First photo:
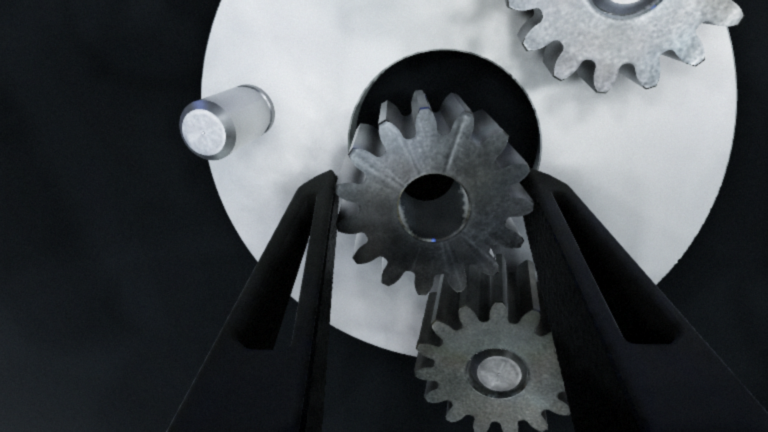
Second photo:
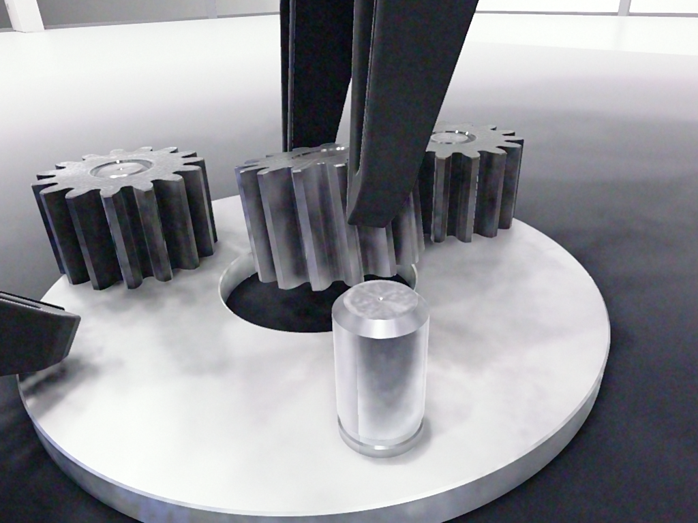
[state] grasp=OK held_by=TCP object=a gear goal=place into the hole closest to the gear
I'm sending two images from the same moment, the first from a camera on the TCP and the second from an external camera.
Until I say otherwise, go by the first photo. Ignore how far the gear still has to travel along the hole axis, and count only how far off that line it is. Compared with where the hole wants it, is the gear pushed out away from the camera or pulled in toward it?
Pushed out

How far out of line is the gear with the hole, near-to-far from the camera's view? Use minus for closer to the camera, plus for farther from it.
+5.6 mm

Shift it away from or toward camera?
Toward

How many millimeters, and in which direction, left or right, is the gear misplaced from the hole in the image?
1.5 mm, left

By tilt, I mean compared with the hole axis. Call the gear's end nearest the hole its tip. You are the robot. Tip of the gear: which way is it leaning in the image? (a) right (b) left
b

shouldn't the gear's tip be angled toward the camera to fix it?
yes
